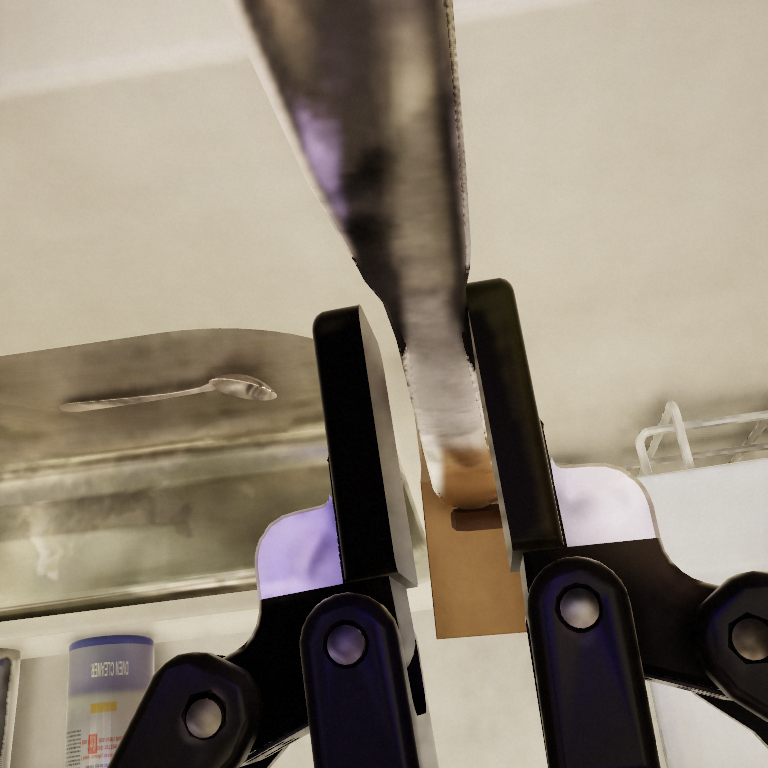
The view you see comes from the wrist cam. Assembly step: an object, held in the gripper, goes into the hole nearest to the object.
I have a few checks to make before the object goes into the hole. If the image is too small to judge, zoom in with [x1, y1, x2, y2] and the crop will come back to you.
[290, 390, 600, 700]
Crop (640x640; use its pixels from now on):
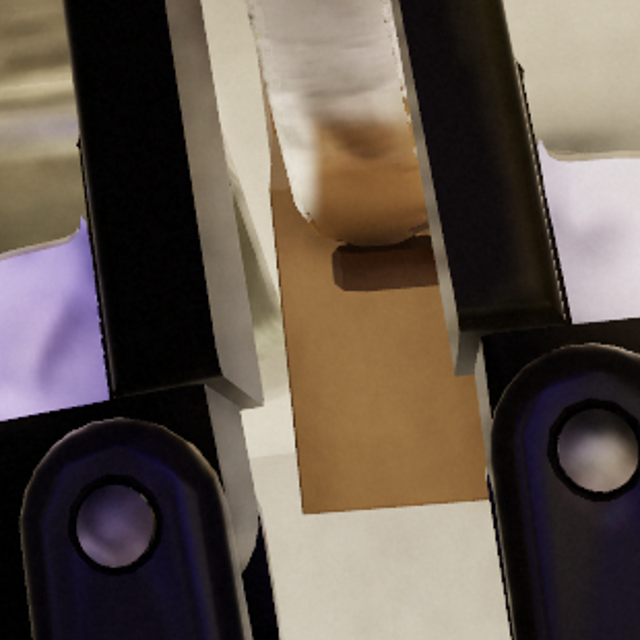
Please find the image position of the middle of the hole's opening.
(404, 262)
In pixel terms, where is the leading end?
(377, 233)
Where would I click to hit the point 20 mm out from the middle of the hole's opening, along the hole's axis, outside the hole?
(414, 310)
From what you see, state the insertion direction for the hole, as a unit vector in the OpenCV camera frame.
[0.05, -0.12, 0.99]
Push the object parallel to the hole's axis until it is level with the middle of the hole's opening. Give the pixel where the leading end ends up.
(376, 225)
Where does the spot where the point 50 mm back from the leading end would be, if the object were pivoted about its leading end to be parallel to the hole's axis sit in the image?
(400, 368)
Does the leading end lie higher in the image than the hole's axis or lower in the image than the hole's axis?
higher
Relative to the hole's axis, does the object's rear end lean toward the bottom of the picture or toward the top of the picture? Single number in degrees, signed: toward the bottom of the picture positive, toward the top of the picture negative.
-29
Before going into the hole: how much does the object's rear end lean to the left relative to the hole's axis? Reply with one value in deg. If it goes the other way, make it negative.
+6
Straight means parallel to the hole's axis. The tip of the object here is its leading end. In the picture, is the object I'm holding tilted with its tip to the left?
No
